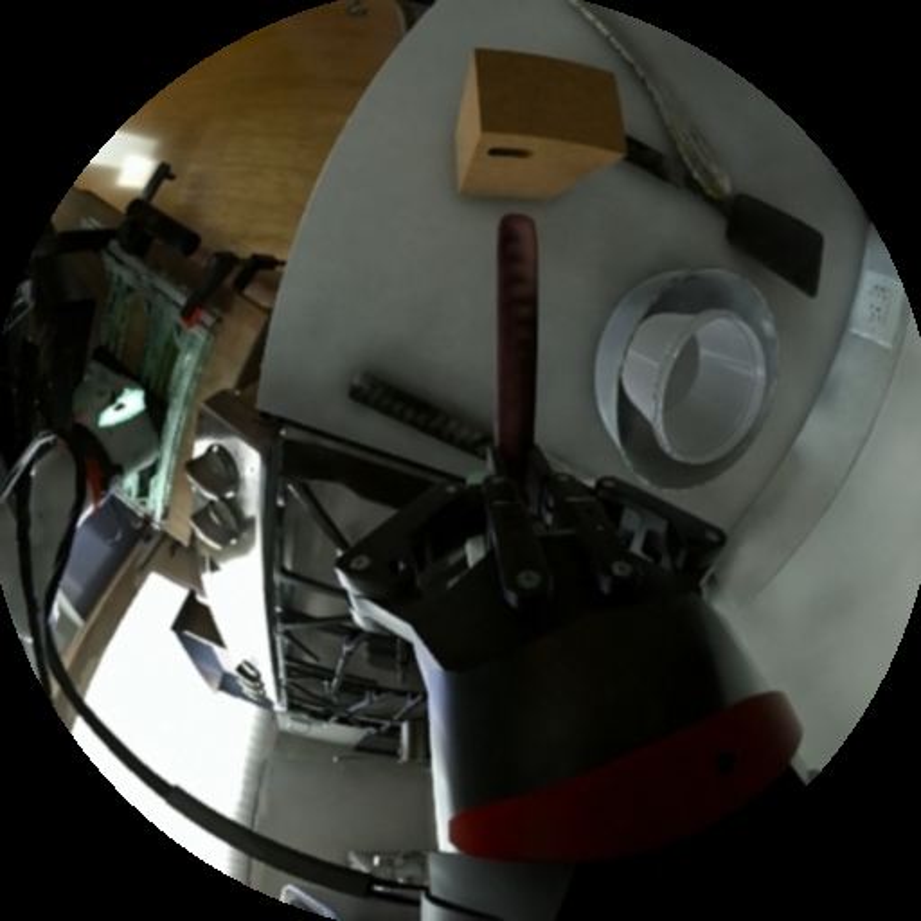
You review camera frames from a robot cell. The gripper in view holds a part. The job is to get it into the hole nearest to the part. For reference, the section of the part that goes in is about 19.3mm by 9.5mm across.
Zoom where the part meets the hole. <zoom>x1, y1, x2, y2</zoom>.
<zoom>350, 90, 650, 390</zoom>
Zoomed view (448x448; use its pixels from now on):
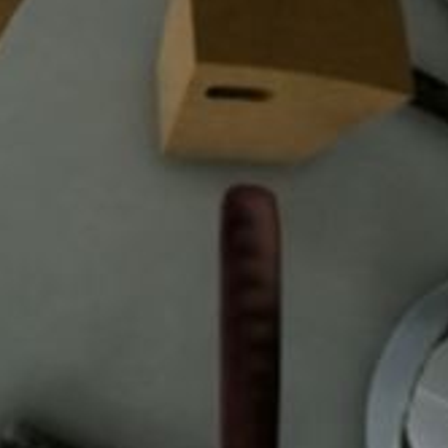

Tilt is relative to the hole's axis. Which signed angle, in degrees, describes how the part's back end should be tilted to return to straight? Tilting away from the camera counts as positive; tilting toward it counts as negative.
+5°

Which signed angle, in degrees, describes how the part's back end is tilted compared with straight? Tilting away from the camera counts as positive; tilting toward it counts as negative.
-5°

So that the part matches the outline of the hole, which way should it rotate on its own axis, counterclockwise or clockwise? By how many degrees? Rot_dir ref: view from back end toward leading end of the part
2° clockwise

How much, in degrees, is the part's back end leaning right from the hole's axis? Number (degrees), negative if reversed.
0

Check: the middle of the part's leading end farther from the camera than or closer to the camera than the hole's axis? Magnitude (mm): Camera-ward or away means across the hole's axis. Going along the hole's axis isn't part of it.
Unclear from this view: probably between 2.0 mm closer and 9.0 mm farther. A closer look or another angle would help.
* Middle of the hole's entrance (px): (240, 93)
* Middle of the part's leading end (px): (247, 186)
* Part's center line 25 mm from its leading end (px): (250, 261)
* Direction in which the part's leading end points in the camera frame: [-0.04, -0.90, -0.43]
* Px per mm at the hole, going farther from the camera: 1.1
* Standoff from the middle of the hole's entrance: 33.2 mm
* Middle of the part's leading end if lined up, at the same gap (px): (245, 186)
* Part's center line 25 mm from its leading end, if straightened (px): (249, 262)
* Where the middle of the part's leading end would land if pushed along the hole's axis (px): (241, 94)
